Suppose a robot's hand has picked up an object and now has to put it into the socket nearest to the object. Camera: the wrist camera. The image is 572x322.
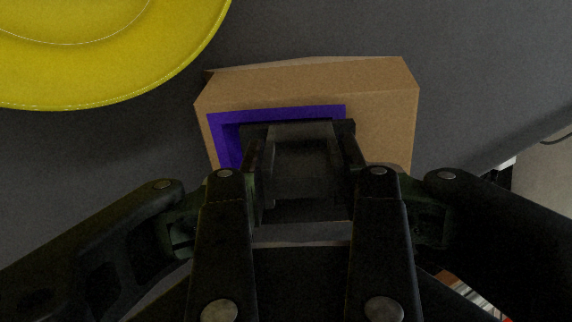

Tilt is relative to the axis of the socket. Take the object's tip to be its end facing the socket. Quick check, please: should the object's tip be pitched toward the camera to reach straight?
Yes
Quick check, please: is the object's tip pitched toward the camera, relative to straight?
No
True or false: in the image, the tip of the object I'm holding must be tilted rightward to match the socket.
True
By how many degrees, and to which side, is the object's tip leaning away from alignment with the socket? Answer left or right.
2 degrees, left
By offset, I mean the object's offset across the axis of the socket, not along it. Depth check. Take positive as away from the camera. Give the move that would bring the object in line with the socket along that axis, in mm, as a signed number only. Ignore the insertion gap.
+5.2
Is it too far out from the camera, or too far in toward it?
Too far in toward the camera, 5.2 mm.
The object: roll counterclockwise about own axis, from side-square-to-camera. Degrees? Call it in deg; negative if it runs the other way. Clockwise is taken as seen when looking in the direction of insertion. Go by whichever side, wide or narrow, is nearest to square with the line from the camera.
+2
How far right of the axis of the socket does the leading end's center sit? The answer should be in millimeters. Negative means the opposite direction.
+10.1
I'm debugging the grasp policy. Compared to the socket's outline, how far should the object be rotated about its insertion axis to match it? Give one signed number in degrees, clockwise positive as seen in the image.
-2°
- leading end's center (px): (299, 174)
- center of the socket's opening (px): (282, 168)
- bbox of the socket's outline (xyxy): [220, 116, 336, 209]
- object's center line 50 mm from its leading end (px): (301, 228)
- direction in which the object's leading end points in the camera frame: [0.02, -0.42, 0.91]
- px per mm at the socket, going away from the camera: 1.4
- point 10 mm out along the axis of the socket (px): (280, 178)
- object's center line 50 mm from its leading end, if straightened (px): (294, 245)
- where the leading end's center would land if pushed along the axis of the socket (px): (300, 162)
